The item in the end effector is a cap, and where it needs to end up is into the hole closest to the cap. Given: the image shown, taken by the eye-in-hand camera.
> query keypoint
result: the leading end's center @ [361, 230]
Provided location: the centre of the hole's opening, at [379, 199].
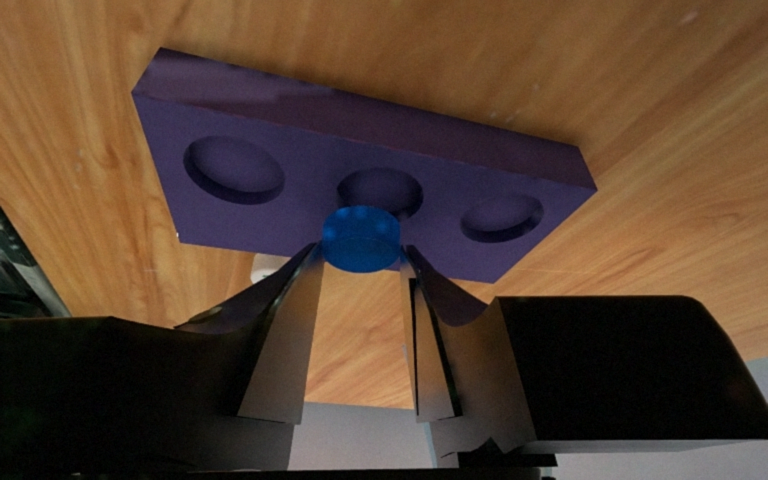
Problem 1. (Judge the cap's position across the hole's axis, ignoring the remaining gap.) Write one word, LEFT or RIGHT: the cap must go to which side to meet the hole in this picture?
RIGHT
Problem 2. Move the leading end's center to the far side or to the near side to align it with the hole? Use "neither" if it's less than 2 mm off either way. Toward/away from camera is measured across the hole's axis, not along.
Near side
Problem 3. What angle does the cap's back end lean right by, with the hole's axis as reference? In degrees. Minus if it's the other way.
0
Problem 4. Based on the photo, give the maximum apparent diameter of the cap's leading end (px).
77
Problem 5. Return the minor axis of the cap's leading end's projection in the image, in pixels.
45
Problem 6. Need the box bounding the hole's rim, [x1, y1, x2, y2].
[335, 166, 423, 225]
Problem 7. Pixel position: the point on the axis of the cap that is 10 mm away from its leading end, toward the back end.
[361, 251]
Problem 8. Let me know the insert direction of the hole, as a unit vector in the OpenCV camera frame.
[-0.01, -0.83, 0.57]
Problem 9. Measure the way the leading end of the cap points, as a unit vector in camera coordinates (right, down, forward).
[-0.02, -0.83, 0.56]
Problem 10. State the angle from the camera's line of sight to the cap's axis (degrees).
54
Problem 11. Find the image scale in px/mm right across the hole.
2.4
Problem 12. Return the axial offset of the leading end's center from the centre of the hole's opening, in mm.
13.9
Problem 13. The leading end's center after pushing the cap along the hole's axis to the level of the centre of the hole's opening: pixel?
[362, 203]
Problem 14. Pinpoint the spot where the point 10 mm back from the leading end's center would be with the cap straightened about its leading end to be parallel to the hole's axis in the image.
[361, 251]
